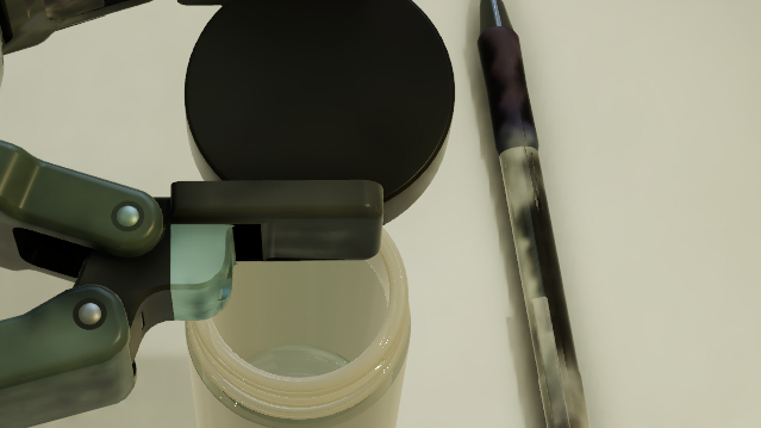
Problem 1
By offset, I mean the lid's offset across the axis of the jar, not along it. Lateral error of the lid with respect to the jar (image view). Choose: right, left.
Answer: Right
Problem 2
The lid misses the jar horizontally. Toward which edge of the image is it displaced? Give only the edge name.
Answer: right
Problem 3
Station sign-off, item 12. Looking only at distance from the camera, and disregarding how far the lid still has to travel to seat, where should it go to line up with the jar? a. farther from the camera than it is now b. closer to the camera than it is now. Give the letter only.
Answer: b
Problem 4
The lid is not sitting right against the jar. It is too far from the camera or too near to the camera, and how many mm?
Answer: Too far from the camera, by 24.5 mm.
